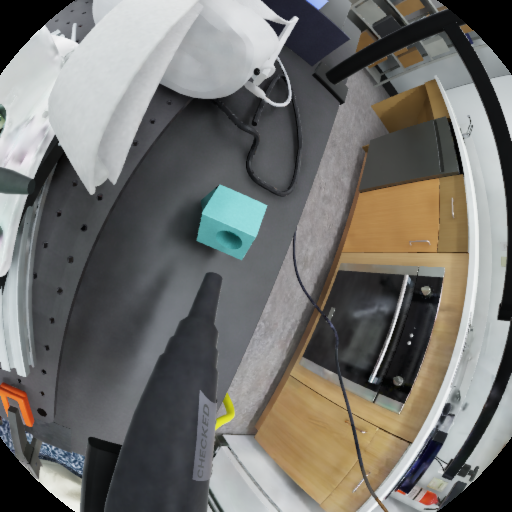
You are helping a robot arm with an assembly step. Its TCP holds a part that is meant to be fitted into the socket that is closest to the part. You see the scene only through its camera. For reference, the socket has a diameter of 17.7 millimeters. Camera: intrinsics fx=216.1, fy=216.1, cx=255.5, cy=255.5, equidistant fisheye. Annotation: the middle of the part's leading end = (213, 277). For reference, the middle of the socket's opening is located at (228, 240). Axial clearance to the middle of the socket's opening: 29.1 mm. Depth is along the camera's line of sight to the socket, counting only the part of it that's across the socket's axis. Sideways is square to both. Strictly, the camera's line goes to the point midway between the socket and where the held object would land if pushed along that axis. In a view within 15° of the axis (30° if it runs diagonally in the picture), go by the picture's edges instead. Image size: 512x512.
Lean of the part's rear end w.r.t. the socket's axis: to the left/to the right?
right
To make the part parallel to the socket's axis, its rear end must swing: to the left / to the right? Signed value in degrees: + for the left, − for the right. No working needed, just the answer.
5.0
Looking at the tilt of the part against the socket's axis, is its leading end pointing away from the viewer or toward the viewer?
away
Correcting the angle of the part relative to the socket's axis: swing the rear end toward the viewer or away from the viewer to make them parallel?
away
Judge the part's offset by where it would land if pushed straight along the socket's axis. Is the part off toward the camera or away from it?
toward
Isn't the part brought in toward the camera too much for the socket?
Yes
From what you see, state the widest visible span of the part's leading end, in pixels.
19
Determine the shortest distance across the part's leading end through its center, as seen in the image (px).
10
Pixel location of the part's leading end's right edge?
(222, 280)
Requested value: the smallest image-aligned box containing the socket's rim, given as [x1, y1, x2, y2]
[215, 230, 242, 249]
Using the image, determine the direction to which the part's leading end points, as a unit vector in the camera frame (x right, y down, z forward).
[0.14, -0.77, 0.62]
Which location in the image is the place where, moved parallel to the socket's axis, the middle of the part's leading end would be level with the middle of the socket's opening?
(231, 236)
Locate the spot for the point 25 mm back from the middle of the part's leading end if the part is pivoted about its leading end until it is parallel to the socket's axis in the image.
(196, 320)
